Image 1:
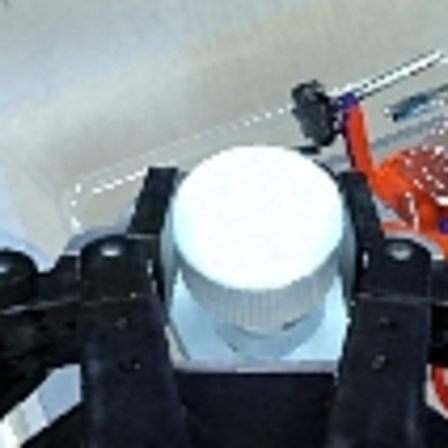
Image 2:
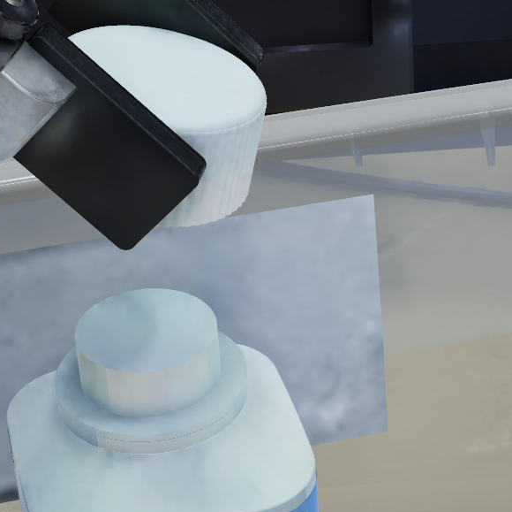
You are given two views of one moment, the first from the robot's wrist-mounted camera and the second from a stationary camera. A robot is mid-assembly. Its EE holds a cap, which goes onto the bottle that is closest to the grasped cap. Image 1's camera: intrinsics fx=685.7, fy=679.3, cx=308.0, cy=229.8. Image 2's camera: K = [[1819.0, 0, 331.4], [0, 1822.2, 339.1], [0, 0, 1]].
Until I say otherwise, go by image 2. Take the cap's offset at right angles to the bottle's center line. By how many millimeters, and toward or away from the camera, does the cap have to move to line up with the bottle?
3.9 mm toward the camera.
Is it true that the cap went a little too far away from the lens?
Yes
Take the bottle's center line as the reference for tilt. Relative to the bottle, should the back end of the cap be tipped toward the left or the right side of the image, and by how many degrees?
Toward the left side, 14.6 degrees
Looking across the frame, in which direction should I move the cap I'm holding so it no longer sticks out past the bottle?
To the left.
